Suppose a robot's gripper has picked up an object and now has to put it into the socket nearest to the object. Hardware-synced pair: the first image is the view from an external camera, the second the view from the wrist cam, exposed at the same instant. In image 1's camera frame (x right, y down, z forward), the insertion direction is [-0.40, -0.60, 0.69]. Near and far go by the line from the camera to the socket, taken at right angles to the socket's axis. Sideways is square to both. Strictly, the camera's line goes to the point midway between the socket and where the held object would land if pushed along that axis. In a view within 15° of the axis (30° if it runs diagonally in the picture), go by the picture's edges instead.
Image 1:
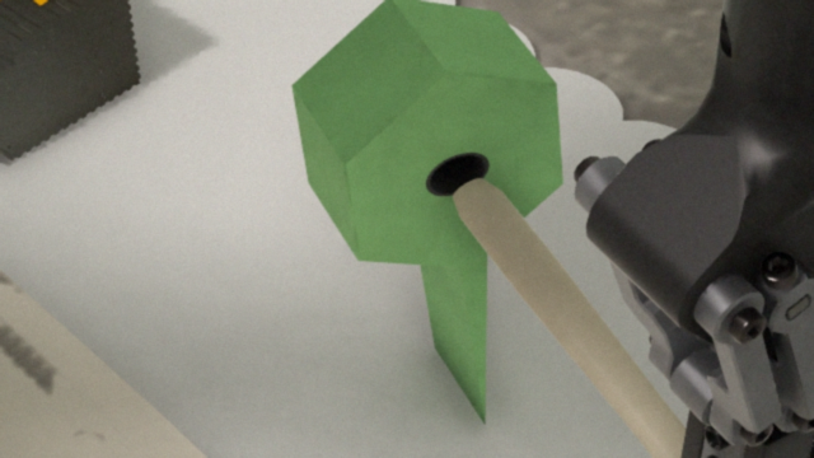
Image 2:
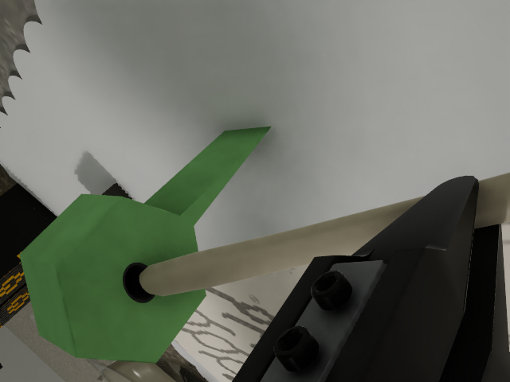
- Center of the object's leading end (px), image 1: (466, 185)
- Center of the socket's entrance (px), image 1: (457, 174)
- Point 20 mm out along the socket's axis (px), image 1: (496, 228)
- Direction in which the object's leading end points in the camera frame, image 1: [-0.54, -0.71, 0.45]
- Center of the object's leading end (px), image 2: (146, 283)
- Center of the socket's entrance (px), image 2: (140, 282)
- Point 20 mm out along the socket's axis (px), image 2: (174, 293)
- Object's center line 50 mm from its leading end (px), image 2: (258, 256)
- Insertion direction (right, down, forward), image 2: [-0.69, -0.02, 0.72]
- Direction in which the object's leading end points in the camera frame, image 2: [-0.73, 0.26, 0.63]
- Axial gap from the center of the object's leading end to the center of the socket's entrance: 0.0039 m
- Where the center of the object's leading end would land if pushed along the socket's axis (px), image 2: (140, 281)
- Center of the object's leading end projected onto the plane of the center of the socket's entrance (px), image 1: (458, 175)
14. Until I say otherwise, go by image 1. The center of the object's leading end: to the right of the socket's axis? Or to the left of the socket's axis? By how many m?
Right, 0.0001 m
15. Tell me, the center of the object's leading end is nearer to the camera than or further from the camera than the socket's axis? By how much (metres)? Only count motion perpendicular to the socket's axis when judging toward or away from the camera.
Further, 0.0005 m
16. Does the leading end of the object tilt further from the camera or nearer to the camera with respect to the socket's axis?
Nearer
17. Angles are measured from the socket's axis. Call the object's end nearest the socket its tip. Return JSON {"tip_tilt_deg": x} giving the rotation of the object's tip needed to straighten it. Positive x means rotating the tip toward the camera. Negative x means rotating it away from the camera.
{"tip_tilt_deg": -17}
